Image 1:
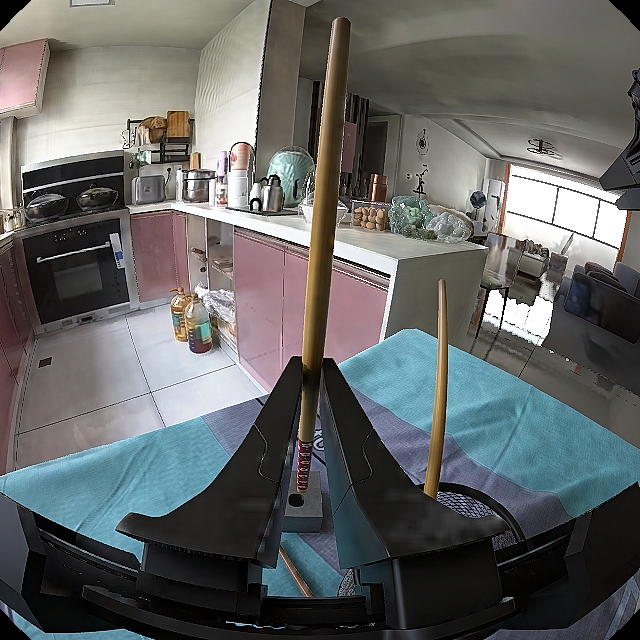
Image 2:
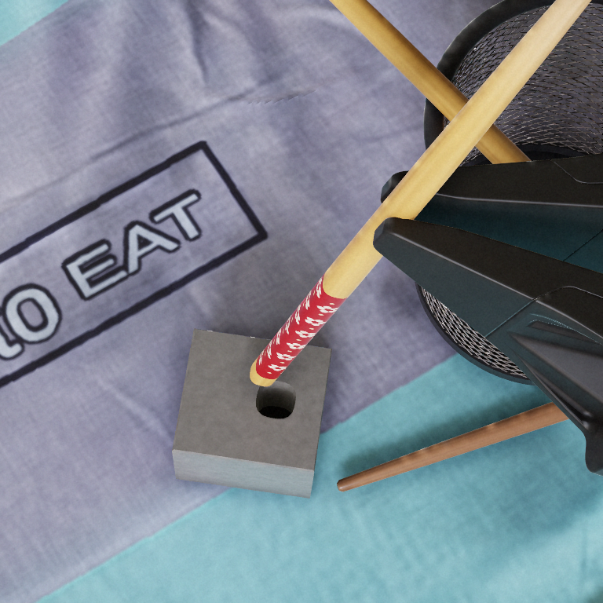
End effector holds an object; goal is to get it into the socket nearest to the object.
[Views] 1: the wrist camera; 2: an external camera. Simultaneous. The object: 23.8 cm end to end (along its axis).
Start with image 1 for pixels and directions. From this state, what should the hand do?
Tilt the object's rear end 12 degrees away from the camera, pivoting on its leading end. Shift the object 4 mm left and 5 mm towards the camera. Then guide it straight in.
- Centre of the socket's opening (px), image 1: [296, 500]
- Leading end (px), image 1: [302, 488]
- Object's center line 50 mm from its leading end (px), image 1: [304, 462]
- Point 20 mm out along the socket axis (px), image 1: [297, 486]
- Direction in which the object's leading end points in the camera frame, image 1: [-0.07, 0.78, 0.63]
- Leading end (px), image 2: [261, 374]
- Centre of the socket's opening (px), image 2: [275, 399]
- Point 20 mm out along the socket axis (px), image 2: [277, 378]
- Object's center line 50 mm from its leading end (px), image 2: [303, 324]
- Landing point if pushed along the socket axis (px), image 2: [261, 384]
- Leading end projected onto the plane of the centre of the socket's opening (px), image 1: [301, 494]
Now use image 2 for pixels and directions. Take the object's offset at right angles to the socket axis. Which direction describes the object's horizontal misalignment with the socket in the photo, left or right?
Left
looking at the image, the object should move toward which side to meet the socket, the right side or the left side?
the right side
